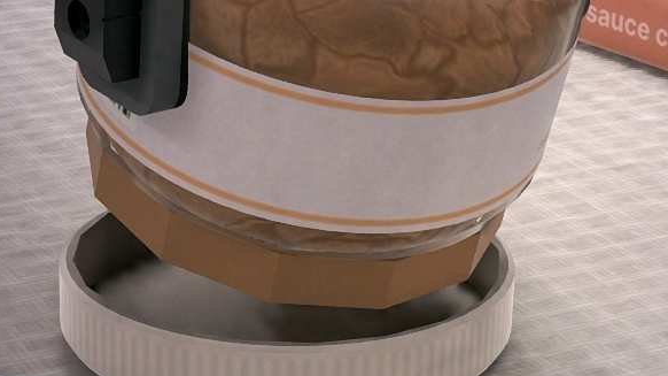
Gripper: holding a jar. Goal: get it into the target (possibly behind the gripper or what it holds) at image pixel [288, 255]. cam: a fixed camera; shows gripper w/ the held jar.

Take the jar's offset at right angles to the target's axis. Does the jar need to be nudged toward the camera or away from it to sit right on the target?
Toward it
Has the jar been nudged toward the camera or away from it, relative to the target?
Away from it
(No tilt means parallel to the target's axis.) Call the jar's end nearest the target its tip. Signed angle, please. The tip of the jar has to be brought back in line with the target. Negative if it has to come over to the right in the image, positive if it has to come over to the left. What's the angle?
-10°
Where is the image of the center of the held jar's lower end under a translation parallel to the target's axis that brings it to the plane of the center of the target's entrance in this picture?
(292, 253)
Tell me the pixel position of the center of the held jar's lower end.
(294, 178)
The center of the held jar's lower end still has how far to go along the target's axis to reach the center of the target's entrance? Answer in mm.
14.4 mm
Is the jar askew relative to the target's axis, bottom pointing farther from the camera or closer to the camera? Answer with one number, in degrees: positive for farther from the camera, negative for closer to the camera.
+13
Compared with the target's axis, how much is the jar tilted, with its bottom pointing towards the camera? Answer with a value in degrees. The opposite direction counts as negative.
-13
